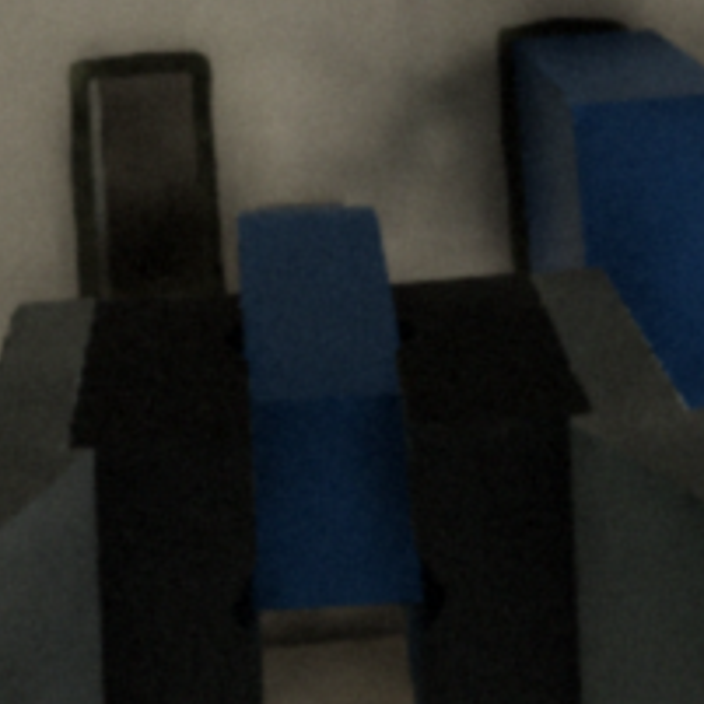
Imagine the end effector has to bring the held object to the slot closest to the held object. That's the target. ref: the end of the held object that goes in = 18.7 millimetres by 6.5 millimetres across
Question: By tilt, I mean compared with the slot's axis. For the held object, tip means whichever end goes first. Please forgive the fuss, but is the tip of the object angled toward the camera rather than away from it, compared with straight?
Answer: No
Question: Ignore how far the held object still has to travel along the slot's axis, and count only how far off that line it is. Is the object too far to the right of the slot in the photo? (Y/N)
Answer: Y
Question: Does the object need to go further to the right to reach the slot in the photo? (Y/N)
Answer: N
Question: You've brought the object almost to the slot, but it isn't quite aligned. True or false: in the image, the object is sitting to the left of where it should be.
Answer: False
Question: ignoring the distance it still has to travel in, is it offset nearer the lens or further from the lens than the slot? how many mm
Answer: further from the lens, 6.3 mm
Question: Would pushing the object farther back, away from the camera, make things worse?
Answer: Yes
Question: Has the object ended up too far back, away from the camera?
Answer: Yes
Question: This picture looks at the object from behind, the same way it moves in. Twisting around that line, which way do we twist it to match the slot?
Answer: Counterclockwise.
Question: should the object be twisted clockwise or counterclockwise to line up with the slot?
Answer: counterclockwise
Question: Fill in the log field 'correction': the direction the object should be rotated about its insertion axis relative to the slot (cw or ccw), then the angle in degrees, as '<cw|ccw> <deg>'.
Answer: ccw 2
